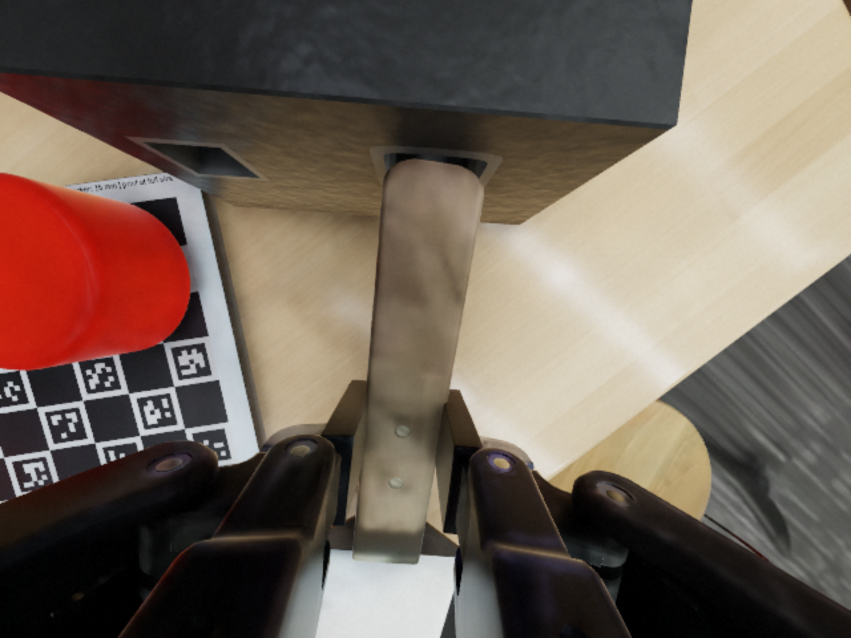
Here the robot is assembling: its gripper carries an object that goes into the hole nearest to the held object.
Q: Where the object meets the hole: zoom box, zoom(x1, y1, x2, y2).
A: zoom(170, 60, 670, 560)
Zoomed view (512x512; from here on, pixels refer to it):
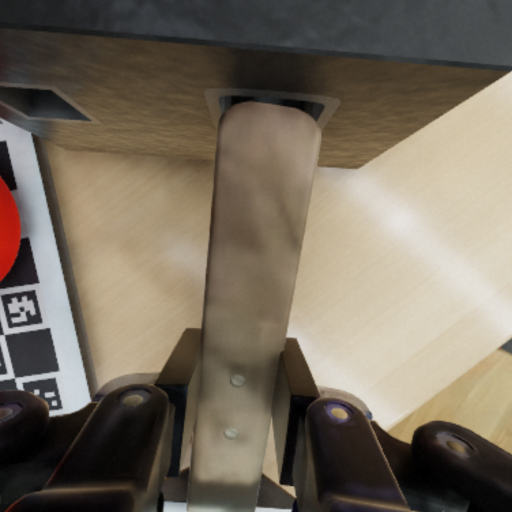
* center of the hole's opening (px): (268, 121)
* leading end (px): (270, 121)
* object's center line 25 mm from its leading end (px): (259, 211)
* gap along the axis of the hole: 1.4 mm
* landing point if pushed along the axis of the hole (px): (270, 116)

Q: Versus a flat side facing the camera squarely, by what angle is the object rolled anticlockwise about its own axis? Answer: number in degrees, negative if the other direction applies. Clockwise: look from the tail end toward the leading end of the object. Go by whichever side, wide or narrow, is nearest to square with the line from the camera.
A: -2

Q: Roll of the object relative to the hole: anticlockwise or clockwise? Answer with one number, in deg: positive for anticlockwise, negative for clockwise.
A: 0

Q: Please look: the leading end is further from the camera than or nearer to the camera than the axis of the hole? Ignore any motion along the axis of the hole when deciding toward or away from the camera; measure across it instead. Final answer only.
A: nearer

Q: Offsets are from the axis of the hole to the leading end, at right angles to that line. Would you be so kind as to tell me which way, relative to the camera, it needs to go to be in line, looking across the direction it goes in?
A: Away from the camera

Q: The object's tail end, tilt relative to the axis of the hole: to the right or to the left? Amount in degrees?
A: 4° left
